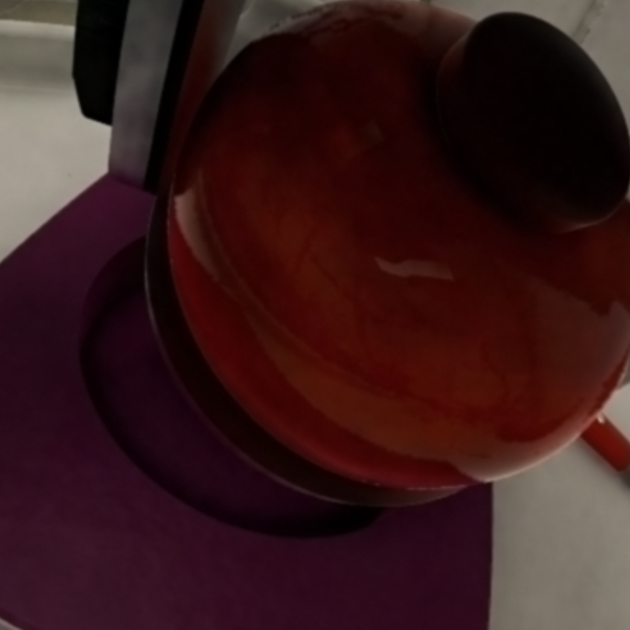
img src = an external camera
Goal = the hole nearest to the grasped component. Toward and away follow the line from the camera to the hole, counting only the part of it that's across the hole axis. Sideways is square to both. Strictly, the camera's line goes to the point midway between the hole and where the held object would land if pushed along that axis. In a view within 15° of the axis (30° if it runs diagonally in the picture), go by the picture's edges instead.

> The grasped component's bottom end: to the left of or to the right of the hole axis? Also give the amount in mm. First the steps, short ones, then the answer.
Bottom at (371,277), hole at (279,346)
Gap along the axis ≈ 23.1 mm
Pushed straight in, it lands at (314,362)
Its miss has a component of 37.9 px to the right
Scale that way ≈ 5.2 px/mm
Offset = 37.9 / 5.2 = 7.3 mm
Answer: 7.3 mm right

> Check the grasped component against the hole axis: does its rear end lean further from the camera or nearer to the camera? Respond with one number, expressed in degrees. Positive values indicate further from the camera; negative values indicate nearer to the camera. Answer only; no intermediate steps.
-24
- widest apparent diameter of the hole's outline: 386 px
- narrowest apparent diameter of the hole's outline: 286 px
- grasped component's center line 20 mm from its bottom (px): (436,219)
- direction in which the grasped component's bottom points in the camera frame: [-0.26, 0.29, 0.92]
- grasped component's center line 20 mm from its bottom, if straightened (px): (435,179)
